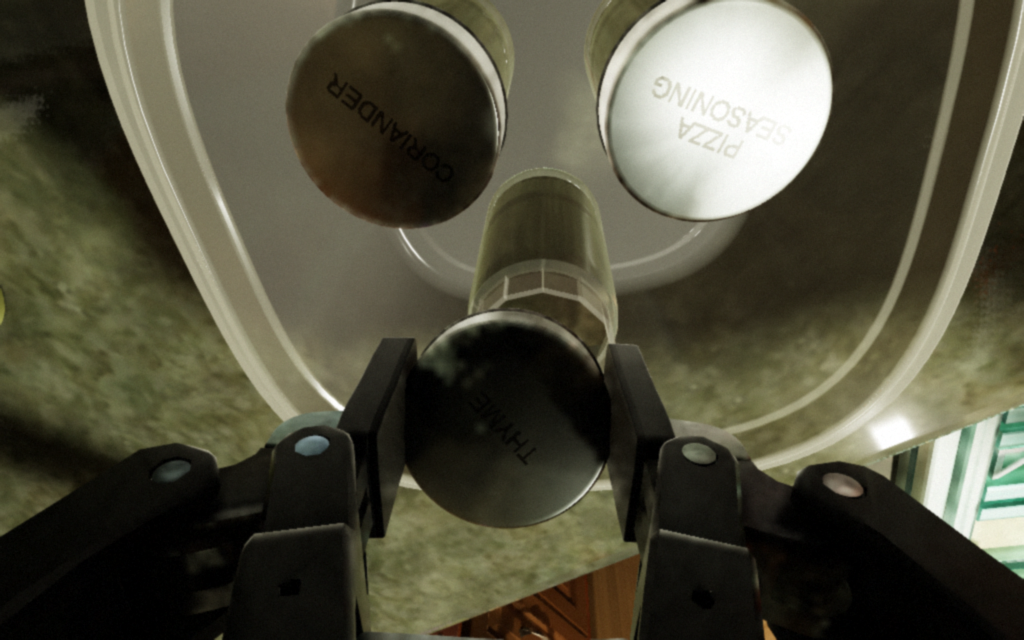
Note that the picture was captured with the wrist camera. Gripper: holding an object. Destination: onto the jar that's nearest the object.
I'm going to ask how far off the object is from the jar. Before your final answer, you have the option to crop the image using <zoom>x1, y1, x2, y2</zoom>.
<zoom>300, 220, 650, 570</zoom>
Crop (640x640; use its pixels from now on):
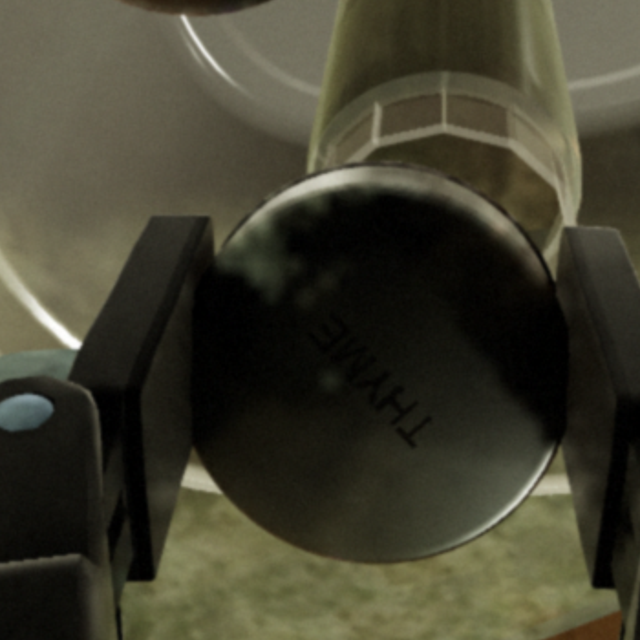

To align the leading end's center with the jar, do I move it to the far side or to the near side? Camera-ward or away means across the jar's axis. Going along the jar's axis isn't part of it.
far side

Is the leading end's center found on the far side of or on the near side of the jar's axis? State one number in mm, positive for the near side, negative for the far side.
0.9

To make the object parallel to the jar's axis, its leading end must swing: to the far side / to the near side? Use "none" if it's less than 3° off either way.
near side

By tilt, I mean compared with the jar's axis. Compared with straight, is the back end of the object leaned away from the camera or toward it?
Toward the camera

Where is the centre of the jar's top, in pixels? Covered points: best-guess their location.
(442, 241)

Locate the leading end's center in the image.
(379, 342)

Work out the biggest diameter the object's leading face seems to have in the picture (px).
368 px

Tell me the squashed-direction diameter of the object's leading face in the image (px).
354 px

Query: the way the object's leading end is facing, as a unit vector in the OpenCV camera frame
[0.04, -0.14, 0.99]

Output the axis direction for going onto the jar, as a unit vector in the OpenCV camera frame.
[0.05, -0.55, 0.84]

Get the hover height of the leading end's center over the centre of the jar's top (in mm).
22.5 mm

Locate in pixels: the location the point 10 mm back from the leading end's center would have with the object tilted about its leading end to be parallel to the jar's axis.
(374, 401)

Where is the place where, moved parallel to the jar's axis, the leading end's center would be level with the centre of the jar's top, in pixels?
(387, 233)

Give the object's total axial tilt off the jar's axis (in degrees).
25°
